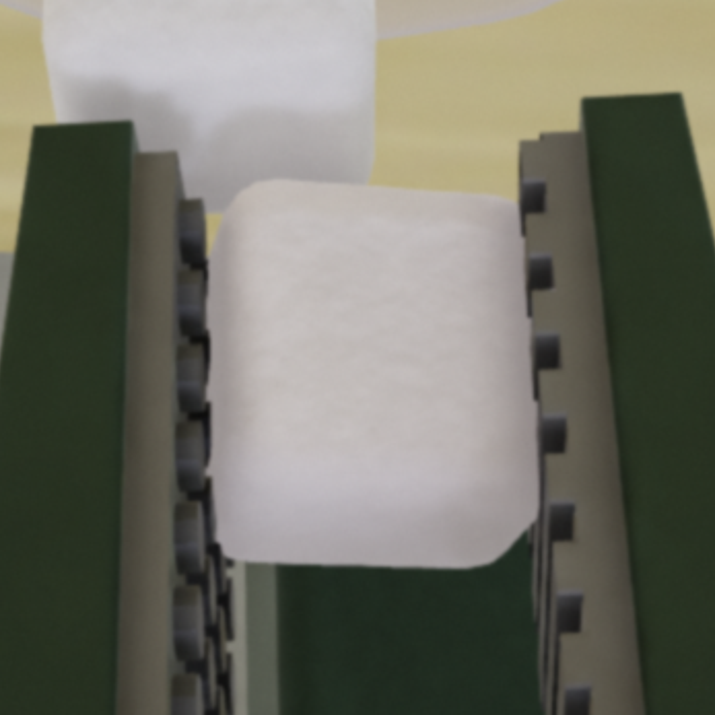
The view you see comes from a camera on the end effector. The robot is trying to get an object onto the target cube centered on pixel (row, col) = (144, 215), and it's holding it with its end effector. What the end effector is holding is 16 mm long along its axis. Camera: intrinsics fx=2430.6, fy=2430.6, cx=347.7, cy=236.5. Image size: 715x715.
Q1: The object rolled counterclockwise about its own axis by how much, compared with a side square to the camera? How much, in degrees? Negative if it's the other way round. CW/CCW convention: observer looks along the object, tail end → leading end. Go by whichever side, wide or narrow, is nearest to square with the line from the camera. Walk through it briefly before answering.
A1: Across its leading end, its midline runs from x=212, y=218 to x=517, y=237
Square to the camera, that would run from x=211, y=234 to x=522, y=221
So it's rolled about 13° clockwise
Final answer: -13
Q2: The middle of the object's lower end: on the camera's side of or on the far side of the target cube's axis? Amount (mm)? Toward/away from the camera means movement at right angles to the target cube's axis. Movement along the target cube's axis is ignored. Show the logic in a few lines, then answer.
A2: Leading end at x=366, y=228, target cube at x=215, y=144
Gap along the axis ≈ 3.4 mm
Pushed straight on, it lands at x=364, y=171
Its miss has a component of 31.4 px away from the camera
Scale that way ≈ 11.53 px/mm
Offset = 31.4 / 11.53 = 2.7 mm
Final answer: Far side, 2.7 mm
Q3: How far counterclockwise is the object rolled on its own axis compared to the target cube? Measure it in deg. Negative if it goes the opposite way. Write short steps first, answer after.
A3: Across its leading end, its midline runs from x=212, y=218 to x=517, y=237
Matched to the target cube, that would run from x=210, y=231 to x=522, y=224
So it's rolled about 11° clockwise
Final answer: -11
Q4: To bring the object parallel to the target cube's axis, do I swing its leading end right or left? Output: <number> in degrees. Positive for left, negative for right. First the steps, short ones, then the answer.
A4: Leading end at x=366, y=228
10 mm back along its center line: x=374, y=412
If it were straight, that would be at x=375, y=402
The difference has a component of 0.0 px right
At about 20.87 px/mm, that's 0.0 / 20.87 = 0.0 mm
Its tail end leans asin(0.0 / 10) = 0° that way
Final answer: 0
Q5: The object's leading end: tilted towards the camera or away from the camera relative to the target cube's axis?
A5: Towards
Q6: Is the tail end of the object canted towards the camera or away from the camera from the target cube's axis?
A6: Away
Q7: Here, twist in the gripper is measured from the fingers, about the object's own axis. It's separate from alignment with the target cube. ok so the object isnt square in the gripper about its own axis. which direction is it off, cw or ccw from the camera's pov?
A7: cw
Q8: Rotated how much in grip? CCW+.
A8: -14°
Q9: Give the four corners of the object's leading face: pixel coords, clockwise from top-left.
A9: x=232, y=158, x=550, y=180, x=487, y=290, x=195, y=273
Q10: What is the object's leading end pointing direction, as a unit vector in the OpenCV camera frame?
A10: [-0.03, -0.89, 0.46]
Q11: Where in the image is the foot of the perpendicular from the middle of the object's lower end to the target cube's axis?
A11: x=215, y=201
